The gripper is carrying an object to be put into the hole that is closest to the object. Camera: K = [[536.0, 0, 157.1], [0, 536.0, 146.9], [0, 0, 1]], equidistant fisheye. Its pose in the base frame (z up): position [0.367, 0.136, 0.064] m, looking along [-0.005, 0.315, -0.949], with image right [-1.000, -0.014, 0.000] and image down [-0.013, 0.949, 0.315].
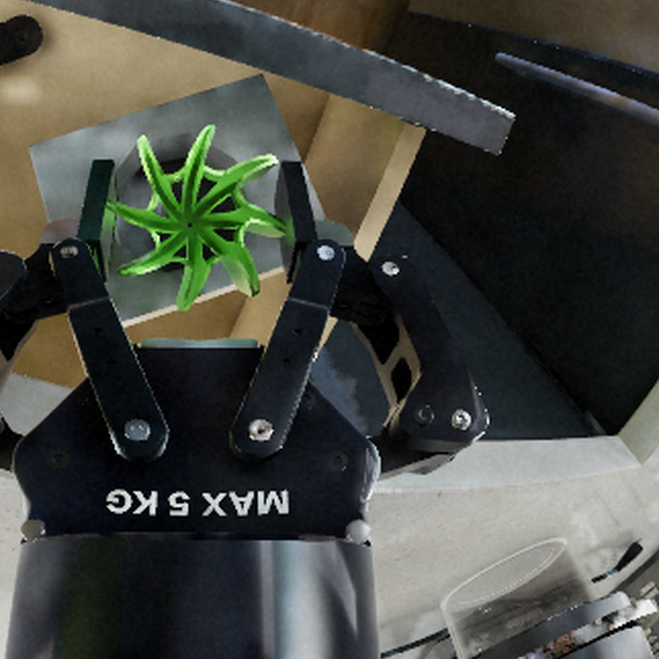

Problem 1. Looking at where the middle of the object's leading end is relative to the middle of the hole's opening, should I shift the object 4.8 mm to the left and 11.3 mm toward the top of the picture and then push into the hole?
Not yet. Tilt the object's rear end 8.9° toward the top of the picture, pivoting on its leading end. Then make that move, and slide it straight in.
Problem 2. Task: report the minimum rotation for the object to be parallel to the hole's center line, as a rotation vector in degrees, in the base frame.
[9, 1, 0]
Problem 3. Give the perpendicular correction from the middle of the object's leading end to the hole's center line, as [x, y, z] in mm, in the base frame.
[4.9, -8.7, -7.2]
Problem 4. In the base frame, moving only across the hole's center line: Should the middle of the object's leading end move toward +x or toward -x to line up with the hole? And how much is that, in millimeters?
4.9 mm +x
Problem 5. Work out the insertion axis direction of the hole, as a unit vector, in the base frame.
[-0.03, 0.63, -0.78]
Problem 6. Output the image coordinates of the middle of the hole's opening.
(177, 200)
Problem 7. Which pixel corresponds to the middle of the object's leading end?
(190, 225)
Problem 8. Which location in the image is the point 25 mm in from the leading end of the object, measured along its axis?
(194, 221)
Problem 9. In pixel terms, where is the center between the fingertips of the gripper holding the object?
(195, 172)
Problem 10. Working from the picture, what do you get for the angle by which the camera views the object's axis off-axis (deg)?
4.5
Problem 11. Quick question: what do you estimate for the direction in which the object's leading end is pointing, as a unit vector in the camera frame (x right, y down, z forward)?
[0.01, 0.20, 0.98]
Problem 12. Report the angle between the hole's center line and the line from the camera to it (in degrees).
14.8
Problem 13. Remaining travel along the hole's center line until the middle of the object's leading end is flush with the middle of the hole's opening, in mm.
Unclear from nearly end-on: about 0 to 10 mm. A side view would help.
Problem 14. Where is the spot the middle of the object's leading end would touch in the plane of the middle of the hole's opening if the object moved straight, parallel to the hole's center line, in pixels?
(189, 227)
